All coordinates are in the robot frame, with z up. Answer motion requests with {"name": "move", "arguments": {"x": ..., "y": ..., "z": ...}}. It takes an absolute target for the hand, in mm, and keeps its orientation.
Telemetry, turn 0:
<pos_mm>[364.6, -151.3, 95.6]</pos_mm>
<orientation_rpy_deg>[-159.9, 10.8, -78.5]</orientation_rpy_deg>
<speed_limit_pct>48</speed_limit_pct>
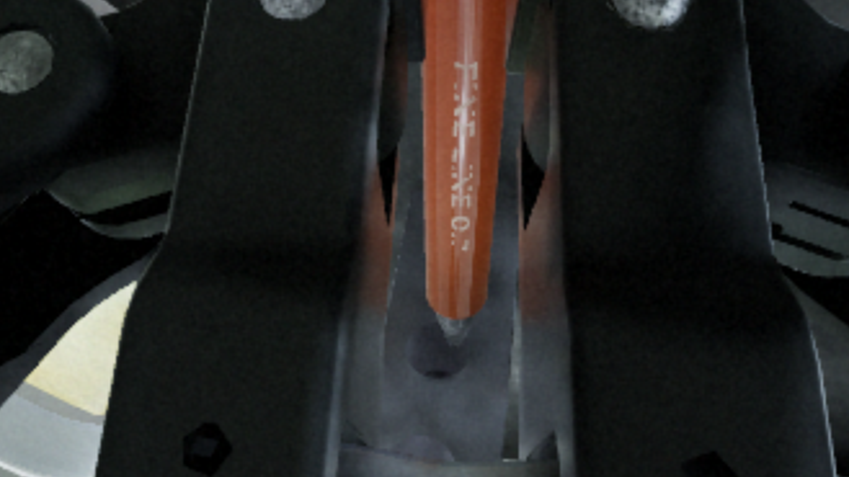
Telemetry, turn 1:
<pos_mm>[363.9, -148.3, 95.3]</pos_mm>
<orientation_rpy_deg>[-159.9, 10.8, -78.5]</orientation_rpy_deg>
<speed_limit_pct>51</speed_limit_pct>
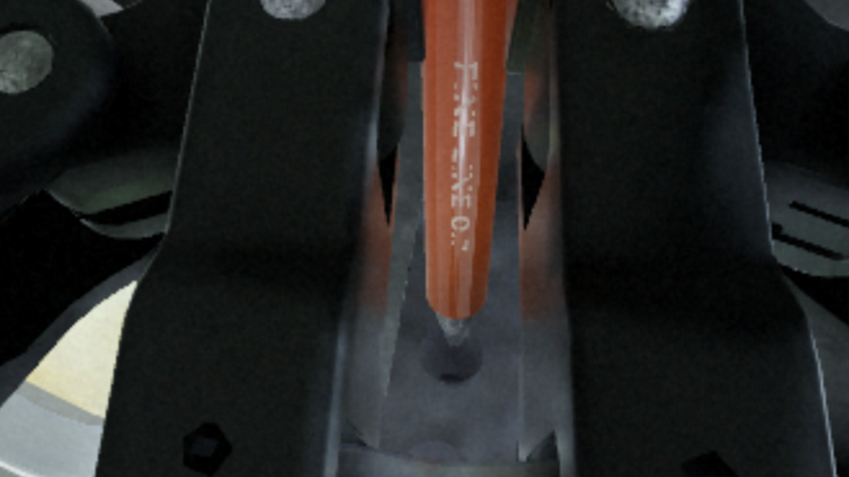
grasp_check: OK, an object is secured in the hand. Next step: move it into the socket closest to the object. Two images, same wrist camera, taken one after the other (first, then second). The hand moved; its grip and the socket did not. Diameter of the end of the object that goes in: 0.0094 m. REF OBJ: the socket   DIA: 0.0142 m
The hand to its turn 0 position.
{"name": "move", "arguments": {"x": 364.6, "y": -151.3, "z": 95.6}}
